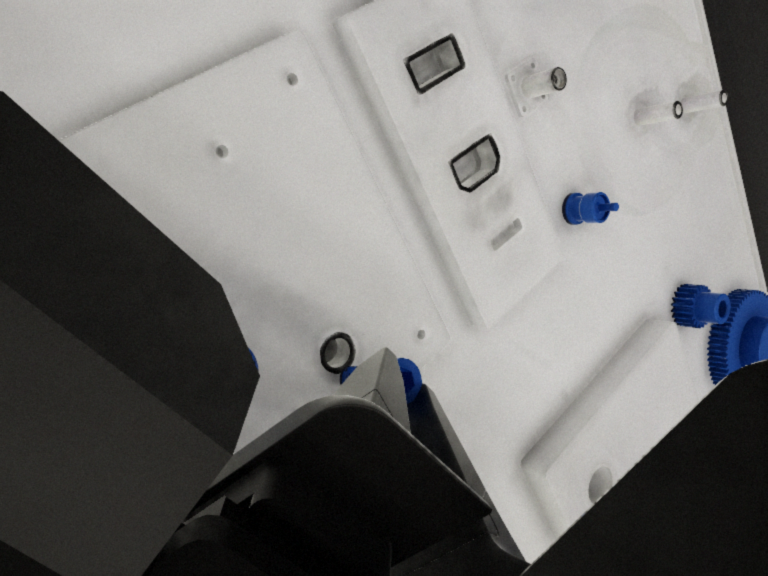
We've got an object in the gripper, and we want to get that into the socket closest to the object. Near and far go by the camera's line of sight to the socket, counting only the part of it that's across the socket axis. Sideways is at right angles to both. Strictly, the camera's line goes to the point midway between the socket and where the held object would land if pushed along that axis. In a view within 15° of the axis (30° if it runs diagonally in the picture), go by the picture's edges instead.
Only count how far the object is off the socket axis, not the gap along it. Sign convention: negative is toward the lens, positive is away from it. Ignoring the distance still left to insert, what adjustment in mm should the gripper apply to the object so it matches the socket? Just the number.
-4.7
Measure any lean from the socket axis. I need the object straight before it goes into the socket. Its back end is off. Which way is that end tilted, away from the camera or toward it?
Toward the camera.
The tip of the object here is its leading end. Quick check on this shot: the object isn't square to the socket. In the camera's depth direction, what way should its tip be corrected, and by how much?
Toward the camera, 4°
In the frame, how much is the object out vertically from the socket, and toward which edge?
6.1 mm, toward the bottom edge
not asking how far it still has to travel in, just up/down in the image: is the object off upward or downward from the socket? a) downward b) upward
a
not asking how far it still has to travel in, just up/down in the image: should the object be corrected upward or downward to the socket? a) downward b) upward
b
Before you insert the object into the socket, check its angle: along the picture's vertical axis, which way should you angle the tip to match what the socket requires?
Up
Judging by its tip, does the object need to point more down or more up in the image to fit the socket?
up
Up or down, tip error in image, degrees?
Down 10°
